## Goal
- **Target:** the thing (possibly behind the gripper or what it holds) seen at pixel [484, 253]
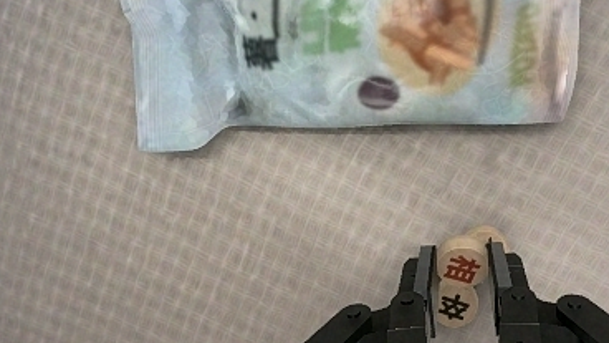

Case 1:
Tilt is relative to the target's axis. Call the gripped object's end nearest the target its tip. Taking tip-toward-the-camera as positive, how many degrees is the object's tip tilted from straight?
19 degrees
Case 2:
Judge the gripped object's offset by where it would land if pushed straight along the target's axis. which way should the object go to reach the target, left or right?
right
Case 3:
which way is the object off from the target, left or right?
left
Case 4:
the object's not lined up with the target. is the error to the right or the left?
to the left
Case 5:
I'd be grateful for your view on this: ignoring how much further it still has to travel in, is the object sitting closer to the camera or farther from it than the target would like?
closer
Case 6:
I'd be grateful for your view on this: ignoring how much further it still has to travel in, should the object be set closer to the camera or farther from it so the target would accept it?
farther
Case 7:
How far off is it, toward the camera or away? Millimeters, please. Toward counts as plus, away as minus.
+5 mm
